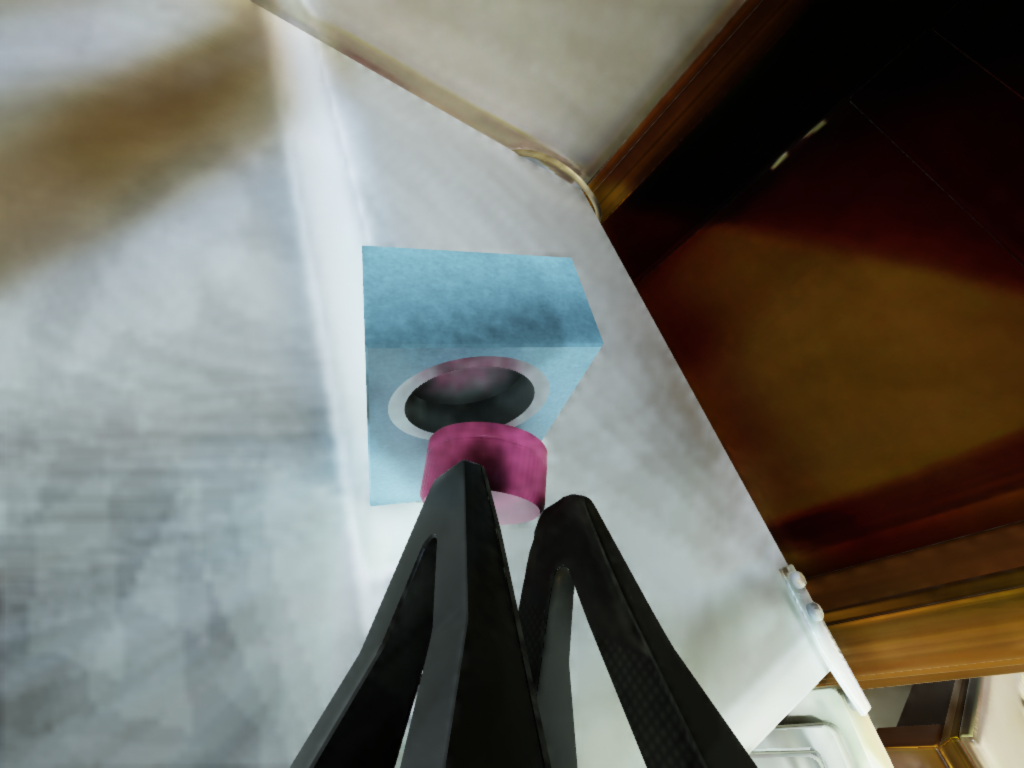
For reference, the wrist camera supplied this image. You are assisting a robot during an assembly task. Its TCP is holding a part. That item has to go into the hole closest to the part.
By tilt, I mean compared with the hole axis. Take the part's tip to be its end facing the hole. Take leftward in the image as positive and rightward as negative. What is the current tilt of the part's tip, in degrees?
-15°
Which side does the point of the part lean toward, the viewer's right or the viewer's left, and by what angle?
The viewer's right, 15°
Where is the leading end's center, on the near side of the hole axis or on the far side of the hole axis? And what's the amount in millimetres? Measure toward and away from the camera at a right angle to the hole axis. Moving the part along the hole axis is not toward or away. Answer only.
far side, 13.6 mm
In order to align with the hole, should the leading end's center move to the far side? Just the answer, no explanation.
no
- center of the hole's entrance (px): (471, 404)
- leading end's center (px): (488, 448)
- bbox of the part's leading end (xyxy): [429, 420, 547, 470]
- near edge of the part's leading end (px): (484, 420)
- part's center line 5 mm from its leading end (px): (486, 466)
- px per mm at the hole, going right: 4.1
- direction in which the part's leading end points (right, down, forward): [0.07, -0.85, 0.53]
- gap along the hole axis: 6.1 mm
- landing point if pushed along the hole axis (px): (484, 427)
